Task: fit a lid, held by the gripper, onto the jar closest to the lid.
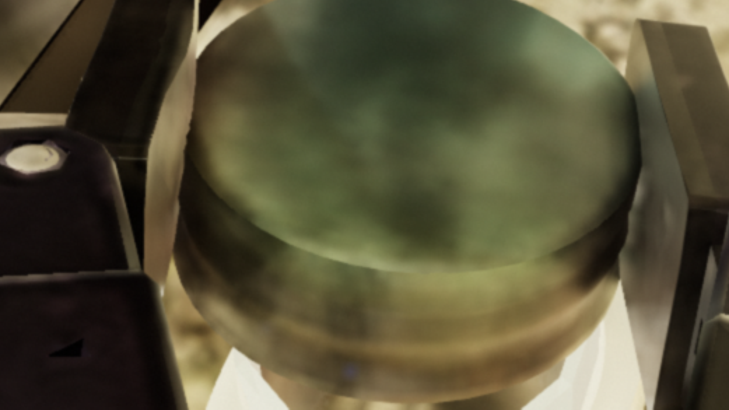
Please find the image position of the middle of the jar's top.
(409,288)

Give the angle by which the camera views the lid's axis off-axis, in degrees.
48 deg

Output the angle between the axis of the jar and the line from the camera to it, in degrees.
30 deg

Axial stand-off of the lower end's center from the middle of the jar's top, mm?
11.7 mm

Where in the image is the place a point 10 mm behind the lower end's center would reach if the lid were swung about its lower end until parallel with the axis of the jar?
(388,174)

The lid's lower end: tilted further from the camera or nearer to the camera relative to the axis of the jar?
nearer

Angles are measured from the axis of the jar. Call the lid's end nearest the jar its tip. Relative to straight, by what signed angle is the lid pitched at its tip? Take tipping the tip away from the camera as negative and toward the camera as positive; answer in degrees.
+15°

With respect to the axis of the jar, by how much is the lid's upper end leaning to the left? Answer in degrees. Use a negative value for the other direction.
-11
